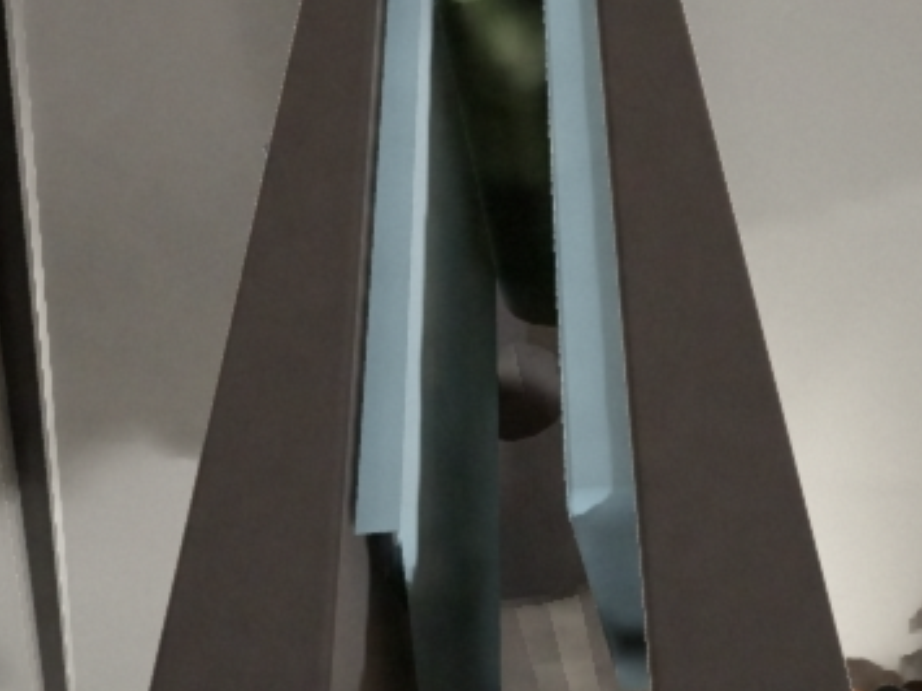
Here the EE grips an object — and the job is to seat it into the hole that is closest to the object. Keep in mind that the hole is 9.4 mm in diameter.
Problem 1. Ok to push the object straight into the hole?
No. Tilt the object's rear end 8° nearer to the camera, pivoting on its leading end. Move the object 4.8 mm to the left and 1.7 mm nearer to the camera. Then slide it straight in.
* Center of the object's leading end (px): (555, 304)
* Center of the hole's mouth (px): (513, 390)
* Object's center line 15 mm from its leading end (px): (529, 155)
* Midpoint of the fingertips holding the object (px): (519, 78)
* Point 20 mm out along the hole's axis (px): (475, 233)
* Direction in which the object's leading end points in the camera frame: [0.12, 0.77, 0.62]
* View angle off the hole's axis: 34°
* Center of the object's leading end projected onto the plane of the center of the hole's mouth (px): (566, 361)
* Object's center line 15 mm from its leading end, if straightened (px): (533, 174)
